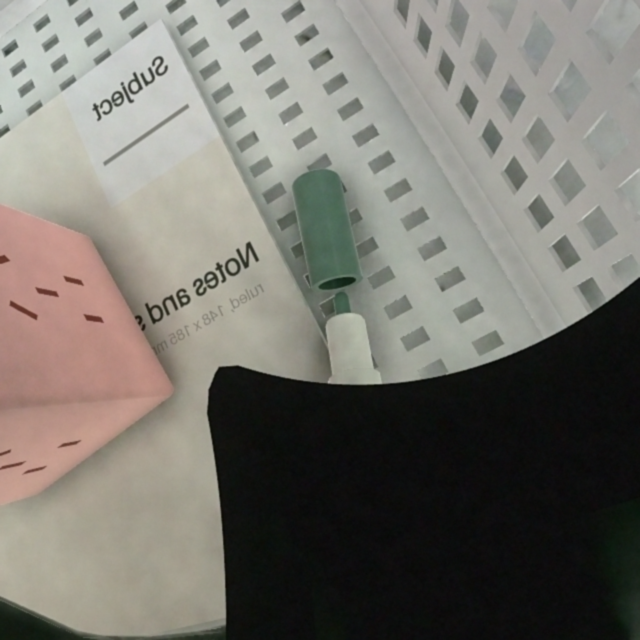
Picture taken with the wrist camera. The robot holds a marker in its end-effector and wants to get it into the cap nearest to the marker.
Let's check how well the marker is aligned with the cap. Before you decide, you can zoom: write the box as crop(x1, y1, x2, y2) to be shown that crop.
crop(260, 250, 430, 420)
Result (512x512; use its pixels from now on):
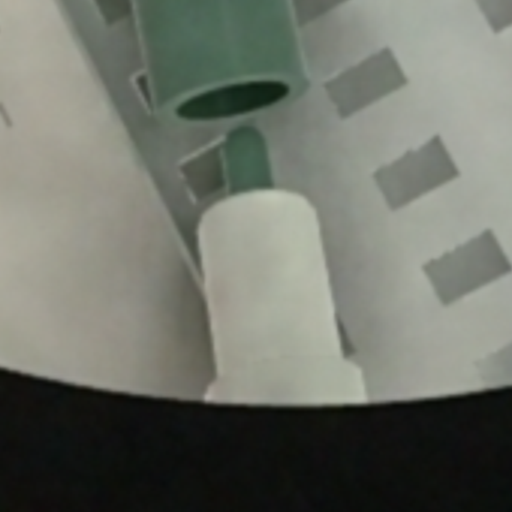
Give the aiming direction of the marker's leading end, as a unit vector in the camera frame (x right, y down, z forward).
[-0.12, -0.88, 0.46]
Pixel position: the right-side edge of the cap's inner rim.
(290, 88)
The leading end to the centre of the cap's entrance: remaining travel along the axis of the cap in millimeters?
3 mm
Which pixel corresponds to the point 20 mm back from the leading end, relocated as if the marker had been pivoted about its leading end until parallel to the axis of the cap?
(291, 362)
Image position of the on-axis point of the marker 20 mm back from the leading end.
(277, 348)
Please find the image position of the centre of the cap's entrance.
(232, 100)
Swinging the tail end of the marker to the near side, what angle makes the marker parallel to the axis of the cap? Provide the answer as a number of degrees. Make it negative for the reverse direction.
-16
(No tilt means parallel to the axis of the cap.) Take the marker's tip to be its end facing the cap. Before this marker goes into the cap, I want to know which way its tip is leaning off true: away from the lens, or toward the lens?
Away from the lens
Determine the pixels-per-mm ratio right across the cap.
11.5
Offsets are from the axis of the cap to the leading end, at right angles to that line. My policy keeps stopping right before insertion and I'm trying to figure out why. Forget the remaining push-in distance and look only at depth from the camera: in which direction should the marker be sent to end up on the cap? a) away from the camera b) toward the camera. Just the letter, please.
a
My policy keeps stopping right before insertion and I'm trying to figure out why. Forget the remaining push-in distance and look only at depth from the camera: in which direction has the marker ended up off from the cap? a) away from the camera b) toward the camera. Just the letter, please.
b
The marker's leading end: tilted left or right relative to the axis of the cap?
right
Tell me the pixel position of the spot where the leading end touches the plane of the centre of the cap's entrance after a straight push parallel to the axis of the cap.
(233, 93)
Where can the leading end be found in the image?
(241, 131)
